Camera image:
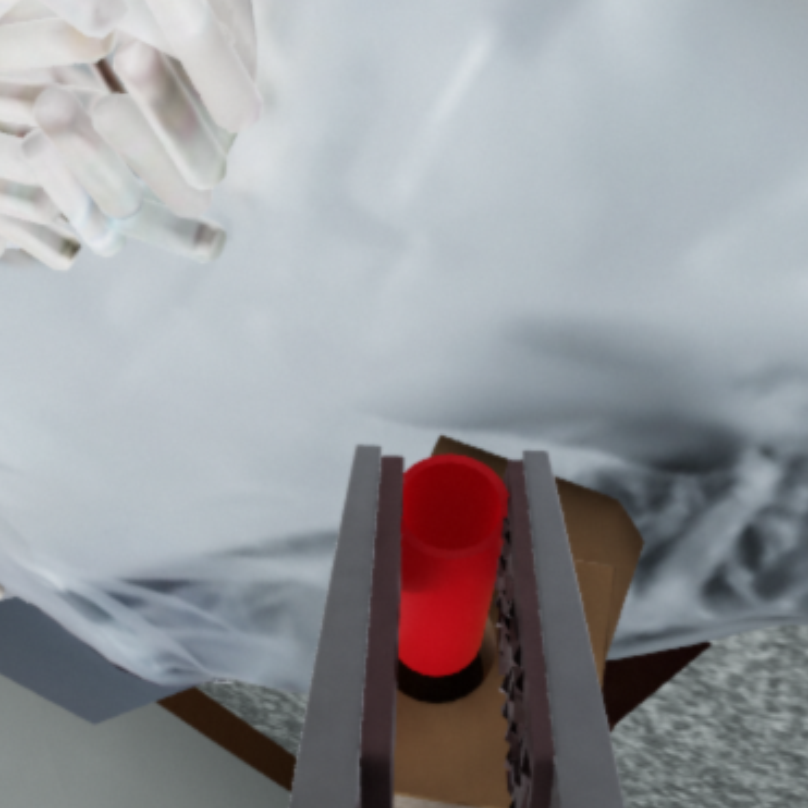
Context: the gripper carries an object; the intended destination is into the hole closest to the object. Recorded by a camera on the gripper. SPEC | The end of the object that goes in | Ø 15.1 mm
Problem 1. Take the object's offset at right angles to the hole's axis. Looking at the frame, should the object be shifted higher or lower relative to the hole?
Lower
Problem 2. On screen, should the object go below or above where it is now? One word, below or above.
below
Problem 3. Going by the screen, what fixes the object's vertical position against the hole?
Bring it lower
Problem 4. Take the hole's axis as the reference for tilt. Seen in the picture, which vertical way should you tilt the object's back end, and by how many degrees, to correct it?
Down, 10°
